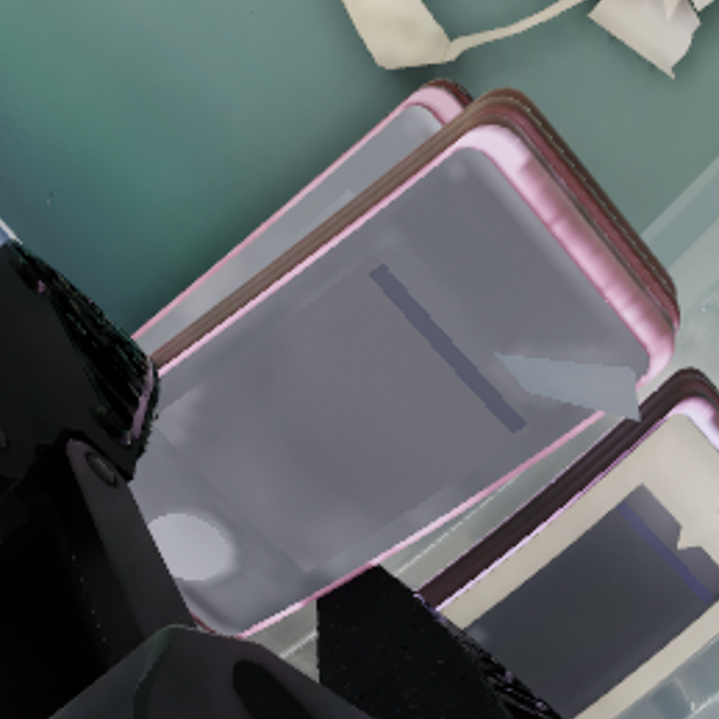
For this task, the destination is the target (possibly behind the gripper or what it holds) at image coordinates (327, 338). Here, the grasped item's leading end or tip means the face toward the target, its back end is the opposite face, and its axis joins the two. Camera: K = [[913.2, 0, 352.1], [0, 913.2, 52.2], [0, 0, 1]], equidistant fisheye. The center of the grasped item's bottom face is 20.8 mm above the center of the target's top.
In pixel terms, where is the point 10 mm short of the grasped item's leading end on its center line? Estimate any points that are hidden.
(356, 400)
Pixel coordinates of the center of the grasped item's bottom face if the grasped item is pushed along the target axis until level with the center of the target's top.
(359, 352)
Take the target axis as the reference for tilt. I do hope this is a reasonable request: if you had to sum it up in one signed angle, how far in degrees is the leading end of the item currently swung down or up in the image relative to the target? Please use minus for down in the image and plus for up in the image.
+15°
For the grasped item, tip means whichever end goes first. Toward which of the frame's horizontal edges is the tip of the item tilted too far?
Toward the top edge
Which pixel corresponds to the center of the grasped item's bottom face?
(359, 374)
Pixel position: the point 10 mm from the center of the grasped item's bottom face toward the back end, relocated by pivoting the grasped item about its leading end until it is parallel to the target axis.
(358, 386)
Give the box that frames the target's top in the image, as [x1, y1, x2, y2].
[59, 76, 603, 573]
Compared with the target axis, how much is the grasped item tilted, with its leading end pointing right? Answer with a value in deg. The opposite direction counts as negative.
2
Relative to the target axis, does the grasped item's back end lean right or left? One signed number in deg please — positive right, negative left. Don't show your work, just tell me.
-2
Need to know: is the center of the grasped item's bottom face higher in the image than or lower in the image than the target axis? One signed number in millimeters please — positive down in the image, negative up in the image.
2.9
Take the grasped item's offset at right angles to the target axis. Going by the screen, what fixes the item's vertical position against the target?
Bring it higher
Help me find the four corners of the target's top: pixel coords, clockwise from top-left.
(59, 383), (437, 76), (603, 275), (223, 573)
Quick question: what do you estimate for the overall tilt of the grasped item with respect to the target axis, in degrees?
15
